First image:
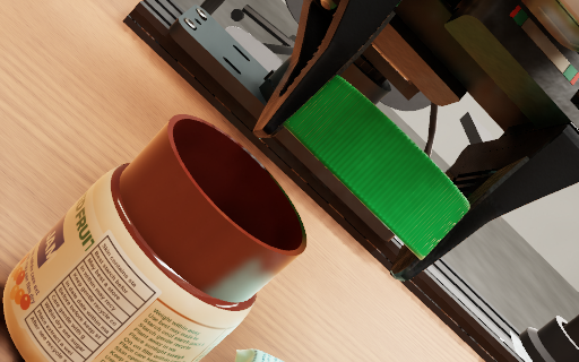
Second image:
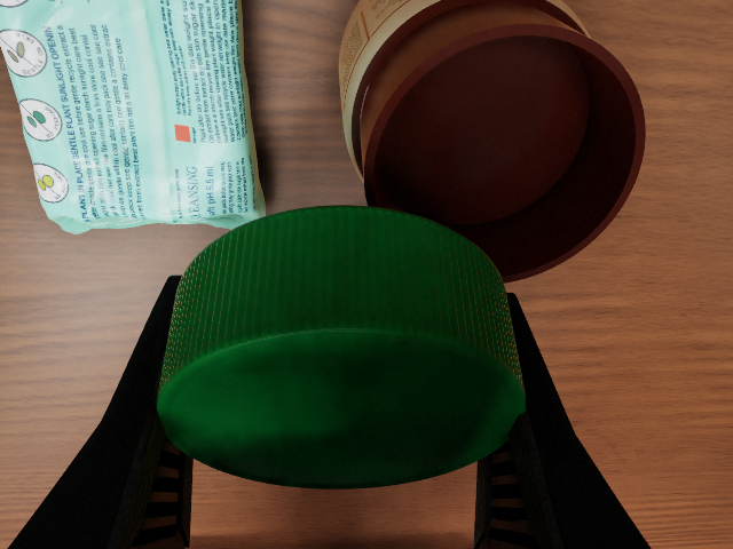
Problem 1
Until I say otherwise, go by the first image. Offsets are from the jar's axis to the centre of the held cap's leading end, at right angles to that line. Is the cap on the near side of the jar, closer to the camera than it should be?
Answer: No
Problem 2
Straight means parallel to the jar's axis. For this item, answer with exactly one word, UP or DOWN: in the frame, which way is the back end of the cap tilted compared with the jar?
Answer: UP
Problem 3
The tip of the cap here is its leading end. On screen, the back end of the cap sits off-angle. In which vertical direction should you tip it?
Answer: Down
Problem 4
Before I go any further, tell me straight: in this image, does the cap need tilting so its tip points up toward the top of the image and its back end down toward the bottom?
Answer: Yes
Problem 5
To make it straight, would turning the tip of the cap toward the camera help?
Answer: No
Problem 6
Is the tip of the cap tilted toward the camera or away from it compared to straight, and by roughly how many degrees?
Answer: Toward the camera, 15°
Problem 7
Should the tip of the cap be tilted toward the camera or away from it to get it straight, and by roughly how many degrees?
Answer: Away from the camera, 15°
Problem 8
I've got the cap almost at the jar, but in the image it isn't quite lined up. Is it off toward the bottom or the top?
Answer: bottom
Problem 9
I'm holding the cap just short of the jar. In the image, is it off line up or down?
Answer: down
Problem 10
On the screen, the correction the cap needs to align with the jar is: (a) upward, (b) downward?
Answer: (a) upward
